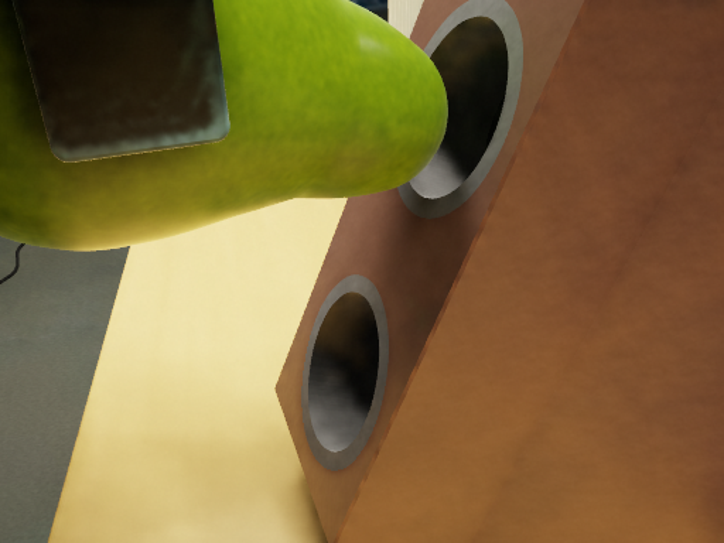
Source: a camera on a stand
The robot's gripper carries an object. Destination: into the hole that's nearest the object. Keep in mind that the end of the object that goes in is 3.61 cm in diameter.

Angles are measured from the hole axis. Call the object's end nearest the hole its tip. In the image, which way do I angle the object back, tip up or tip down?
Tip down
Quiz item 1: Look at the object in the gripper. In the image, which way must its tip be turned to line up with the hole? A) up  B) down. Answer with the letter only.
B
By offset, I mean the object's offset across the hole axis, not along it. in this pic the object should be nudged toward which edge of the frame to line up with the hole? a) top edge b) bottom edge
a
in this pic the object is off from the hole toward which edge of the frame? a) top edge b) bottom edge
b
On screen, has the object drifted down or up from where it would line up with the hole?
Down
